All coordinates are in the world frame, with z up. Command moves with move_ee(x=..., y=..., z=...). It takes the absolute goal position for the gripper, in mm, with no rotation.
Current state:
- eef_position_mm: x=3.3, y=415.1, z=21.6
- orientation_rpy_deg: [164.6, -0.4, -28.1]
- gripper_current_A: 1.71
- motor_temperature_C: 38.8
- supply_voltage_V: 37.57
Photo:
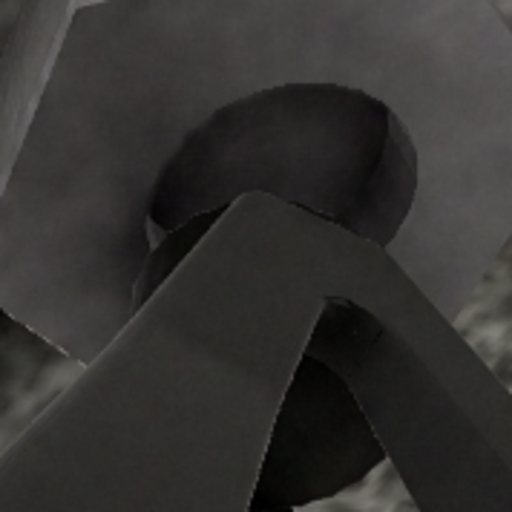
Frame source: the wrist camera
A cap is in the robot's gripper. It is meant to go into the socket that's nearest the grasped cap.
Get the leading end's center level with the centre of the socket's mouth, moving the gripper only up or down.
move_ee(x=3.3, y=415.1, z=18.0)
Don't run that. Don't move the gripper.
move_ee(x=3.3, y=415.1, z=21.6)
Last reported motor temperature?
38.8 C
